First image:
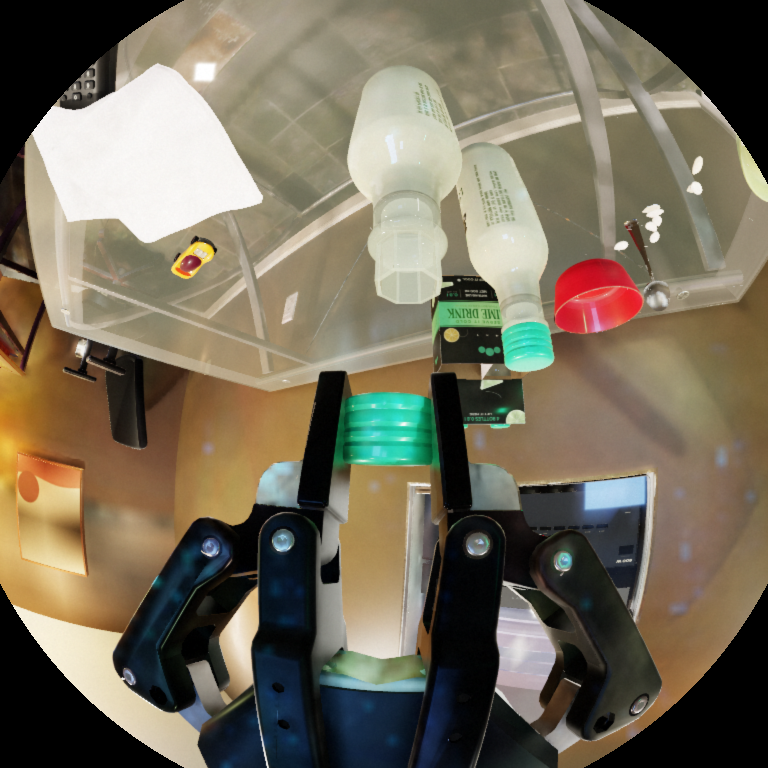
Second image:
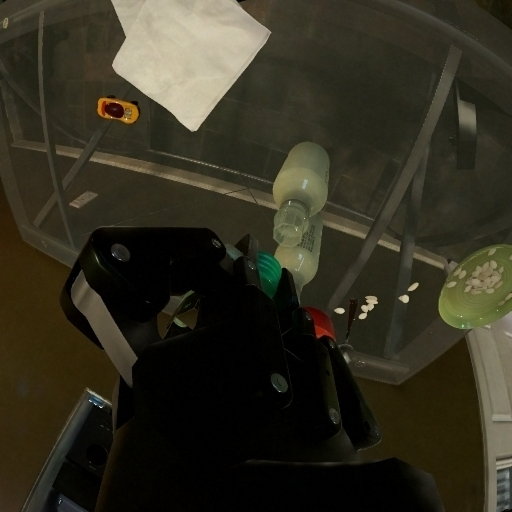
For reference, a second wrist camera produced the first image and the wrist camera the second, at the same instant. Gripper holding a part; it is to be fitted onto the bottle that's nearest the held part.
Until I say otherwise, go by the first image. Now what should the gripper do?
Move the part 5.2 mm right and 9.3 mm to the near side. Then guide it straight on.
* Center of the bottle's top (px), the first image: (408, 287)
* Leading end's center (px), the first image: (389, 401)
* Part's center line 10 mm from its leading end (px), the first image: (388, 437)
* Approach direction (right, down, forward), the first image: [0.02, -0.96, 0.27]
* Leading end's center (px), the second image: (260, 267)
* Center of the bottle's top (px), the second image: (287, 235)
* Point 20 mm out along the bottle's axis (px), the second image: (281, 253)
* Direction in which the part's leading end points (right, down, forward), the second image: [0.26, -0.62, 0.74]
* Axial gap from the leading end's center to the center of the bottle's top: 31.7 mm
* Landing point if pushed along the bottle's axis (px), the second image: (272, 236)
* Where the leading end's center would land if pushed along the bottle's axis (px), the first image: (391, 303)
